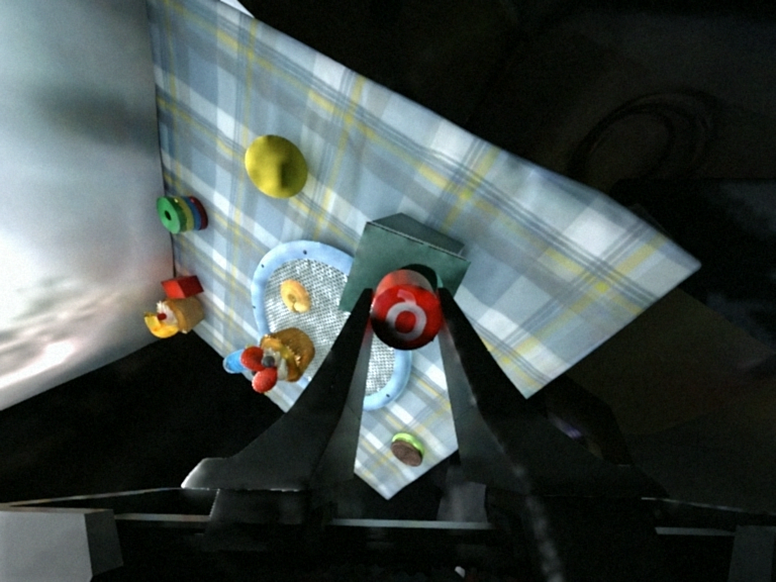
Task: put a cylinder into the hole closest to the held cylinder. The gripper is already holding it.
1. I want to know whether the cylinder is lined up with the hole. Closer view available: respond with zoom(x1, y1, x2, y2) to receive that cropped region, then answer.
zoom(310, 190, 460, 340)
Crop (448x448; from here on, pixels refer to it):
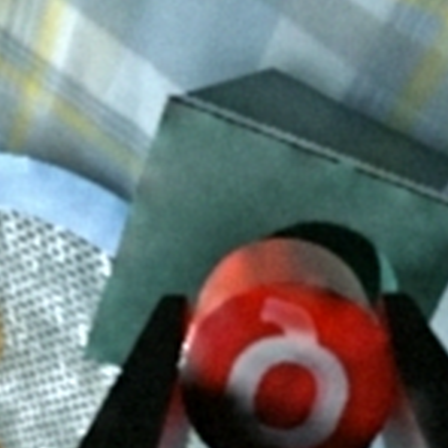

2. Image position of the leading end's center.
(281, 321)

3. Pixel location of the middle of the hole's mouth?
(314, 303)

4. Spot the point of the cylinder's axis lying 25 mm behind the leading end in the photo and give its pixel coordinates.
(286, 377)

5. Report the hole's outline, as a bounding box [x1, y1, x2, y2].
[231, 221, 396, 379]

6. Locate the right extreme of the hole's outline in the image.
(396, 285)

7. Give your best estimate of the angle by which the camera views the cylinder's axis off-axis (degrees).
19°

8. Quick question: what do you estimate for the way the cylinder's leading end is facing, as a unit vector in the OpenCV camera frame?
[0.04, -0.29, 0.96]

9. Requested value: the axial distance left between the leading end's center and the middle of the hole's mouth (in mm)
16.5 mm

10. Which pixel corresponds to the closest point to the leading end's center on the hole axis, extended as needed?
(322, 330)

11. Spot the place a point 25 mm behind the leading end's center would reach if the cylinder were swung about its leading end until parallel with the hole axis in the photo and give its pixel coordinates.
(289, 376)

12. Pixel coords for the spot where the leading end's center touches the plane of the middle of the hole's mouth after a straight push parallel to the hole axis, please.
(278, 294)

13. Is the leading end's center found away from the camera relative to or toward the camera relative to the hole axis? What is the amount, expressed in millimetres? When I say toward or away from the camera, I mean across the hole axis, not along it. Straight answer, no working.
toward, 3.3 mm

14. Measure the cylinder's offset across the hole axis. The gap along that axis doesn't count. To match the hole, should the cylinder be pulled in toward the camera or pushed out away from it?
Pushed out

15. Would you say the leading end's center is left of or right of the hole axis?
left

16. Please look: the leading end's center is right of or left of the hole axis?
left

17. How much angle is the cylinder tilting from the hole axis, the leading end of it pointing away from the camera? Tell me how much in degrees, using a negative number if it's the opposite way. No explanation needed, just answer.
0
